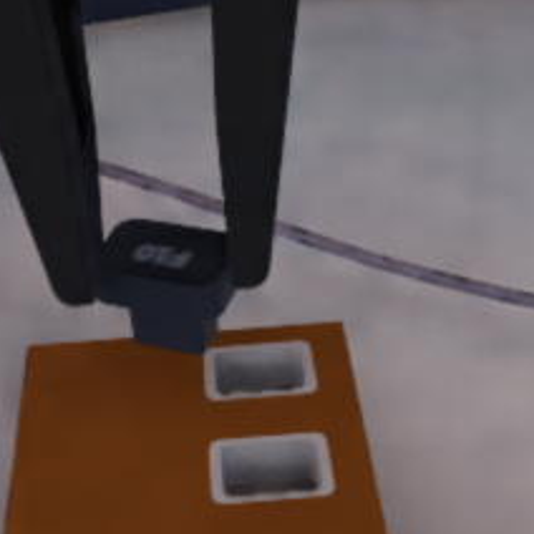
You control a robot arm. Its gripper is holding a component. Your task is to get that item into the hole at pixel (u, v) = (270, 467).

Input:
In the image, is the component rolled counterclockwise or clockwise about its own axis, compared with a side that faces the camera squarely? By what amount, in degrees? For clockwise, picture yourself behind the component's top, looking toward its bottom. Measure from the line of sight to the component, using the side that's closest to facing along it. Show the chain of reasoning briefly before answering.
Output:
Across its bottom, its midline runs from [141, 327] to [212, 340]
Square to the camera, that would run from [138, 339] to [214, 328]
So it's rolled about 28° clockwise
Answer: clockwise, 28°
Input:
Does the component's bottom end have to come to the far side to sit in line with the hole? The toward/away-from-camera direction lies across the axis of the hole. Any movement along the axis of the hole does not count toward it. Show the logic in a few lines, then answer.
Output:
Bottom at [176, 333], hole at [270, 467]
Gap along the axis ≈ 20.4 mm
Pushed straight in, it lands at [190, 464]
Its miss has a component of 8.6 px to the far side
Scale that way ≈ 5.94 px/mm
Offset = 8.6 / 5.94 = 1.4 mm
Answer: no
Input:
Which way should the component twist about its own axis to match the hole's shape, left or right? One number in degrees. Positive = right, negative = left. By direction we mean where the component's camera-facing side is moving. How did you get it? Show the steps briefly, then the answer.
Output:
Across its bottom, its midline runs from [141, 327] to [212, 340]
Matched to the hole, that would run from [138, 337] to [214, 330]
So it's rolled about 24° left
Answer: 24
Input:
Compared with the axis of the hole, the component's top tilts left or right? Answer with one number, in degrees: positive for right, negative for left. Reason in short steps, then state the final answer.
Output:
Bottom at [176, 333]
10 mm back along its center line: [166, 262]
If it were straight, that would be at [168, 260]
The difference has a component of 2.0 px left
At about 9.38 px/mm, that's 2.0 / 9.38 = 0.2 mm
Its top leans asin(0.2 / 10) = 1° that way, so its bottom points right
Answer: -1
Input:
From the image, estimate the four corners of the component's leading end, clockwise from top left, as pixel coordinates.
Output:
[151, 312], [221, 325], [203, 356], [131, 342]
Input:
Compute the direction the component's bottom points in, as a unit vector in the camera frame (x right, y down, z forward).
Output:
[0.08, 0.80, 0.60]
